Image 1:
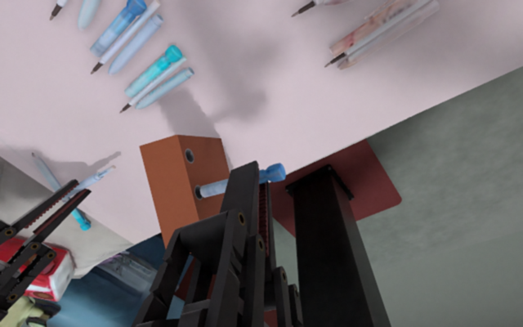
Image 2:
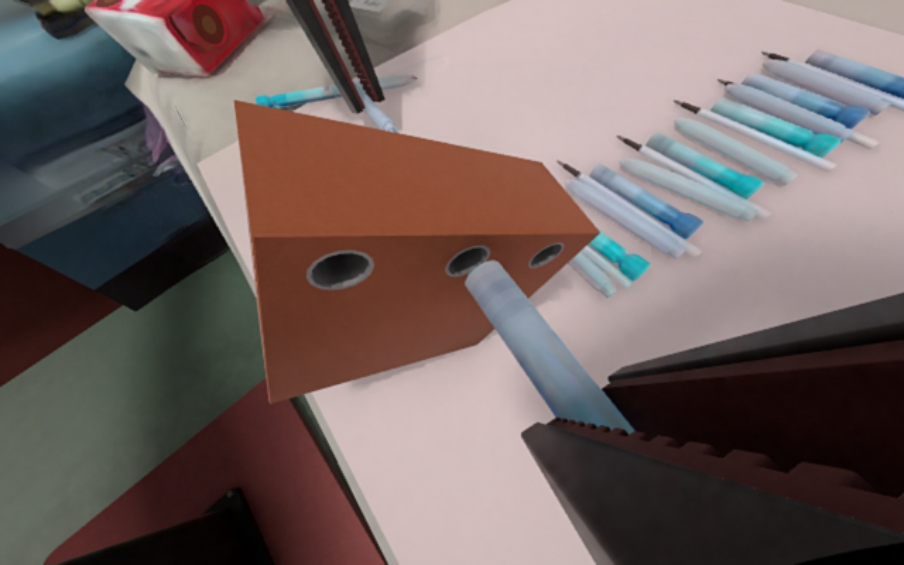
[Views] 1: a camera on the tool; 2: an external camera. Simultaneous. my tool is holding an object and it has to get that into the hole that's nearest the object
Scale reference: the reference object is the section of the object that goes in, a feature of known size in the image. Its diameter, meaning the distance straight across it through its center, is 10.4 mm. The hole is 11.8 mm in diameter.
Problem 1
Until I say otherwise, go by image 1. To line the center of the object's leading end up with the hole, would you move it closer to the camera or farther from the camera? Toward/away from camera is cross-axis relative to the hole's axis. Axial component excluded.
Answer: farther

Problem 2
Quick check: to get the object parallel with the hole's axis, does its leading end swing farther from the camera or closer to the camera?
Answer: closer

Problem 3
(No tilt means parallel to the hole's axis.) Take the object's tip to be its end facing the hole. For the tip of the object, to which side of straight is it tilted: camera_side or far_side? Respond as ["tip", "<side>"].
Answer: ["tip", "far_side"]

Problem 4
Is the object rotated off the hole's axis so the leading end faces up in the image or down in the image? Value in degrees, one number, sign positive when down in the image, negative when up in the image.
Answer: +1
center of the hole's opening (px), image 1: (199, 192)
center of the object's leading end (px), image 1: (204, 191)
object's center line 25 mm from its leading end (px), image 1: (227, 185)
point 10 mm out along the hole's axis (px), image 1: (208, 190)
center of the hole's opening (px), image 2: (467, 261)
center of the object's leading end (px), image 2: (482, 275)
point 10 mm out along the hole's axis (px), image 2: (483, 291)
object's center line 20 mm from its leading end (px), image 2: (529, 337)
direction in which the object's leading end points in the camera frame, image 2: [-0.48, -0.72, 0.50]
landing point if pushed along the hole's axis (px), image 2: (472, 256)
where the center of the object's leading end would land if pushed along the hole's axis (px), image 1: (197, 193)

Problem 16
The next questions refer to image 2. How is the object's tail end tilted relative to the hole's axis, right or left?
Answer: right

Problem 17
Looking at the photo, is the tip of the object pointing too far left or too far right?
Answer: It's pointing too far left.

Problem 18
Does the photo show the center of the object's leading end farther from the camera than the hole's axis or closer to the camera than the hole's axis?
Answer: closer

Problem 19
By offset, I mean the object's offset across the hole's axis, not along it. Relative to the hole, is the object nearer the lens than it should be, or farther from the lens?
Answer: Nearer
